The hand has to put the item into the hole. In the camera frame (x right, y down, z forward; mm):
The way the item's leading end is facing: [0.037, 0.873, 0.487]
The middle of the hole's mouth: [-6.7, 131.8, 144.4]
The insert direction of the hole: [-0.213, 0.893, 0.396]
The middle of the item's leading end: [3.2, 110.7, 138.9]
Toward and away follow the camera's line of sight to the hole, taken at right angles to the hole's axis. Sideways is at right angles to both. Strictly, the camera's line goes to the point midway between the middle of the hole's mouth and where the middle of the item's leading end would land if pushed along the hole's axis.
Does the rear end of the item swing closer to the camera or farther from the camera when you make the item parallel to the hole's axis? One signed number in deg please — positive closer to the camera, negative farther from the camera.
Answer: -11
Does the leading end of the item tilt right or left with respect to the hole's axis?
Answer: right
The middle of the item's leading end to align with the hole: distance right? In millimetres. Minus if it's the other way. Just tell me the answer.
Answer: -3.3
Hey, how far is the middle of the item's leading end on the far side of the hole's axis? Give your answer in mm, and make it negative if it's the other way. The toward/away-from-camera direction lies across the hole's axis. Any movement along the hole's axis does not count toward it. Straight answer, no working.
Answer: 5.3
